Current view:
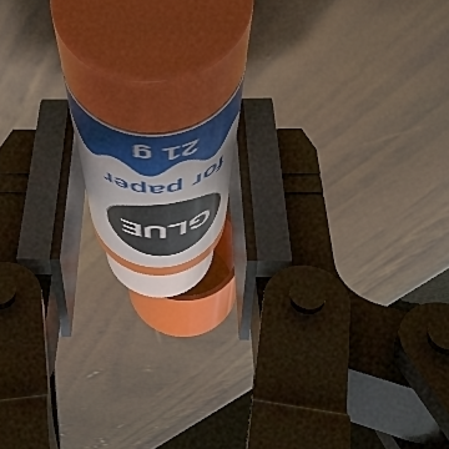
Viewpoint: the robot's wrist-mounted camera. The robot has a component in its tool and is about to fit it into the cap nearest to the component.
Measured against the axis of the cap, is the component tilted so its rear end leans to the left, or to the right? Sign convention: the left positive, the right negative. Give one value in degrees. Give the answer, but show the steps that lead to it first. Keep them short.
Leading end at (159, 245)
50 mm back along its center line: (156, 150)
If it were straight, that would be at (156, 129)
The difference has a component of 0.1 px to the right
At about 5.44 px/mm, that's 0.1 / 5.44 = 0.0 mm
Its rear end leans asin(0.0 / 50) = 0° that way
Final answer: 0
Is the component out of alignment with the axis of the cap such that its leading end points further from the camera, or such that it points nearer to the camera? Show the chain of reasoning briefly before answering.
If it were straight, the component would be seen about 25° from end-on
It's seen about 20° from end-on
Its rear end leans 25 - 20 = 5° nearer to the camera, so its leading end points further from the camera
Final answer: Further
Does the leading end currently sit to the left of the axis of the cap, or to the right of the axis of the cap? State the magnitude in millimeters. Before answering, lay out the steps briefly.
Leading end at (159, 245), cap at (183, 245)
Gap along the axis ≈ 4.2 mm
Pushed straight in, it lands at (159, 253)
Its miss has a component of 23.6 px to the left
Scale that way ≈ 4.28 px/mm
Offset = 23.6 / 4.28 = 5.5 mm
Final answer: 5.5 mm left
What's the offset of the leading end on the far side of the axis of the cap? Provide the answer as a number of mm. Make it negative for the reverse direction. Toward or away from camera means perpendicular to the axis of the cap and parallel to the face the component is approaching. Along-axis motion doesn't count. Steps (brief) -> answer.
Leading end at (159, 245), cap at (183, 245)
Gap along the axis ≈ 4.2 mm
Pushed straight in, it lands at (159, 253)
Its miss has a component of 8.5 px nearer to the camera
Scale that way ≈ 3.89 px/mm
Offset = 8.5 / 3.89 = 2.2 mm
Final answer: -2.2
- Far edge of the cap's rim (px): (182, 197)
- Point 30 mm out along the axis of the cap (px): (184, 183)
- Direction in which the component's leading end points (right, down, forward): [0.08, 0.45, 0.89]
